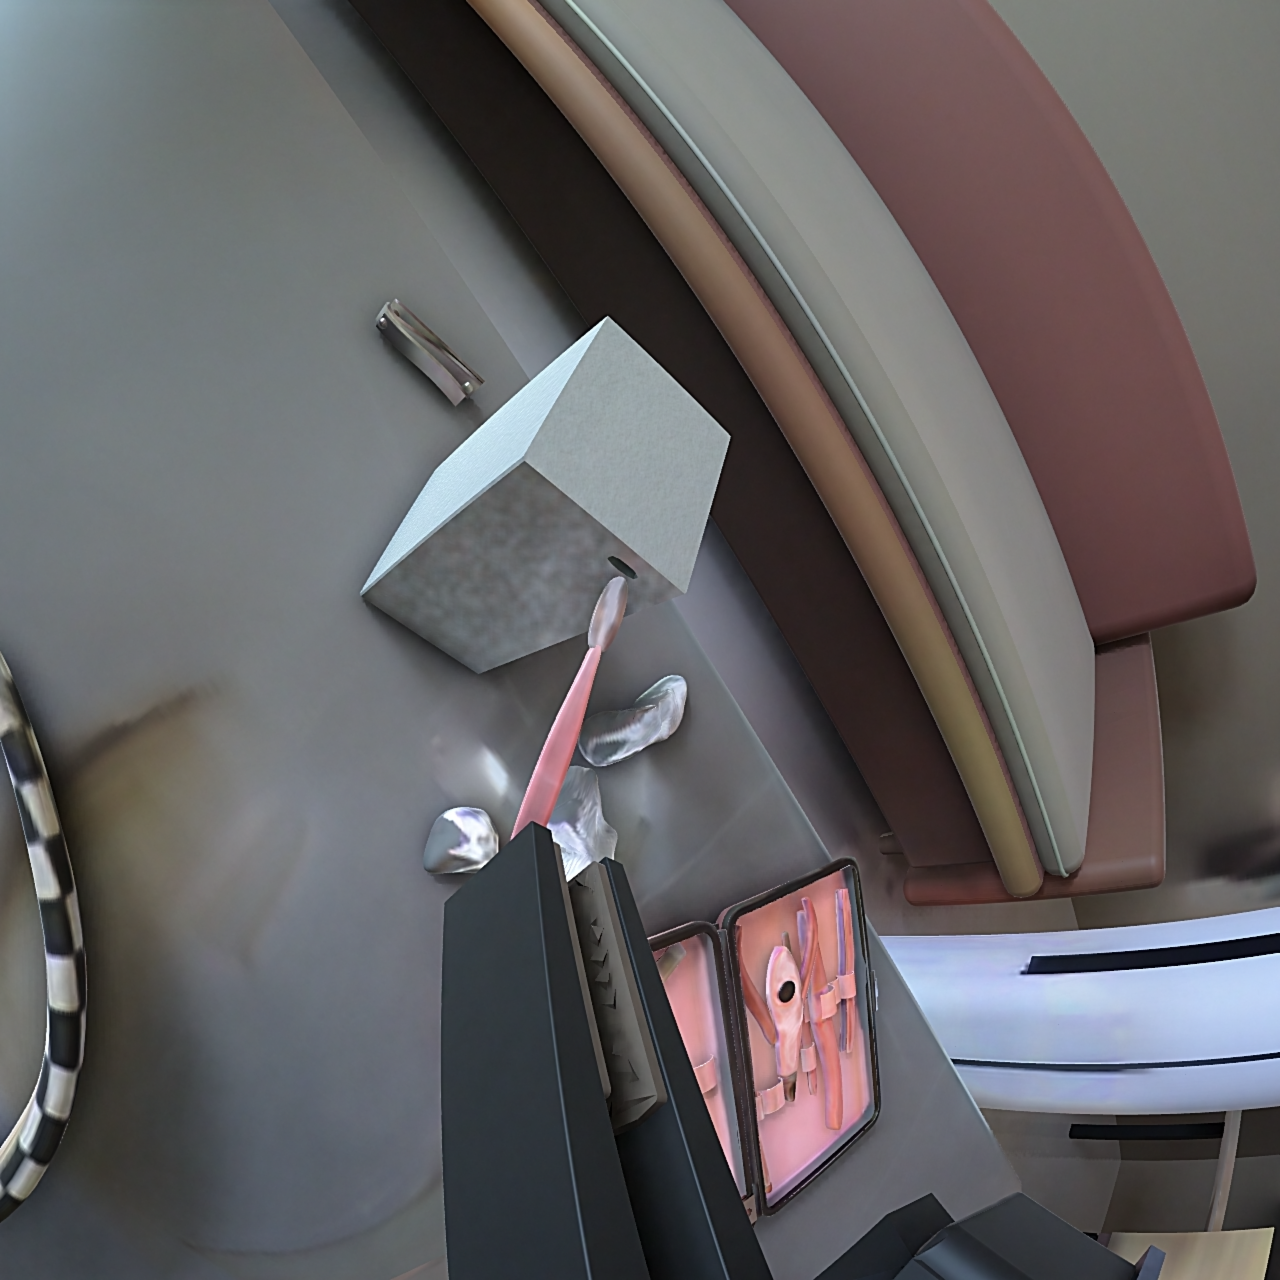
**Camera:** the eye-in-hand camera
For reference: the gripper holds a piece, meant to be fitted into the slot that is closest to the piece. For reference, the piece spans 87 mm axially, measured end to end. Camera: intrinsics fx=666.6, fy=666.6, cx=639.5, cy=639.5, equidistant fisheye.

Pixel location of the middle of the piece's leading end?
[621, 578]
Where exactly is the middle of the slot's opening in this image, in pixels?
[623, 567]
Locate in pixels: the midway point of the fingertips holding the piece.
[532, 889]
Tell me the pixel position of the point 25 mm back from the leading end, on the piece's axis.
[581, 689]
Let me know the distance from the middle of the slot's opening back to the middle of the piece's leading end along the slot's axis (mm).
1 mm
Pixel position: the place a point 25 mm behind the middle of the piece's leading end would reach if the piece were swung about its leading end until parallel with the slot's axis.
[584, 681]
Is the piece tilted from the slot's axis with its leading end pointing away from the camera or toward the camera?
Toward
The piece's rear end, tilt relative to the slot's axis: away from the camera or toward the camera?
Away
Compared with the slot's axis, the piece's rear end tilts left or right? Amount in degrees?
0°
